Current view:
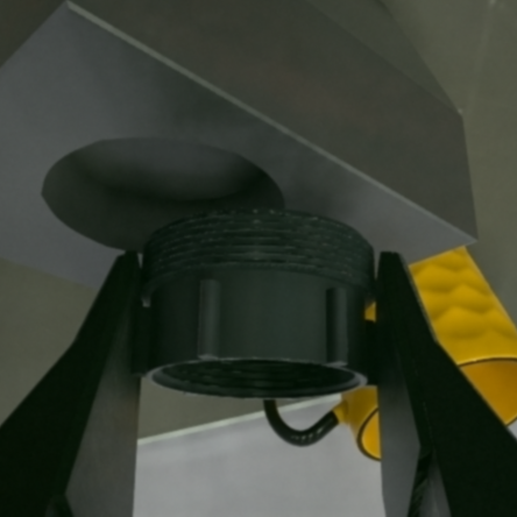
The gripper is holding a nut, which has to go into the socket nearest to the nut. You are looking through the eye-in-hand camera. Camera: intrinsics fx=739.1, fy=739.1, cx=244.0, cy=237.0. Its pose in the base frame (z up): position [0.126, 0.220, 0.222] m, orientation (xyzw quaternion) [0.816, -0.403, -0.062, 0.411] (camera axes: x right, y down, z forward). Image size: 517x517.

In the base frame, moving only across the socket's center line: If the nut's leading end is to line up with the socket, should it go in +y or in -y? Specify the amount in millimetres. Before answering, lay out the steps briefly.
Move right ≈ -23.8 mm, along [0.61, -0.75, 0.24]
Move away from the camera ≈ 1.5 mm, along [-0.70, -0.66, -0.27]
y: -23.8 × -0.75 + 1.5 × -0.66 = 16.9 mm
=> +y, 16.9 mm
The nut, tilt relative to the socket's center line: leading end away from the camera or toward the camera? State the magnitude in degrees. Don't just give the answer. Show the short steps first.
If it were straight, the nut would be seen about 64° from end-on
It's seen about 70° from end-on
Its tail end leans 70 - 64 = 6° away from the camera, so its leading end points toward the camera
=> toward, 6 degrees
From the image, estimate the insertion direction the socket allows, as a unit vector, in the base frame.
[0.36, 0.00, -0.93]
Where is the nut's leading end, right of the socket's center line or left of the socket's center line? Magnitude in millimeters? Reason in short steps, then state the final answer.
Leading end at (257,251), socket at (165,205)
Gap along the axis ≈ 12.3 mm
Pushed straight in, it lands at (258,208)
Its miss has a component of 93.5 px right
Scale that way ≈ 3.92 px/mm
Offset = 93.5 / 3.92 = 23.9 mm
=> right, 23.9 mm
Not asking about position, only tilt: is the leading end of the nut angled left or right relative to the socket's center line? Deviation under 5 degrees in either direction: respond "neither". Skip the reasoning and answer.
neither
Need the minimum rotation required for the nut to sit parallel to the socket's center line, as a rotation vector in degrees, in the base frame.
[-4, 4, -2]
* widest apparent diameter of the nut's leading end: 228 px
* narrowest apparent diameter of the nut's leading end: 79 px
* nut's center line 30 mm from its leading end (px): (255,372)
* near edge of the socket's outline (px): (160,135)
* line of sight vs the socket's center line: 61 degrees
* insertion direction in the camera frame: [0.03, -0.89, 0.45]
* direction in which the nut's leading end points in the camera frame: [0.02, -0.93, 0.36]
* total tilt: 6 degrees
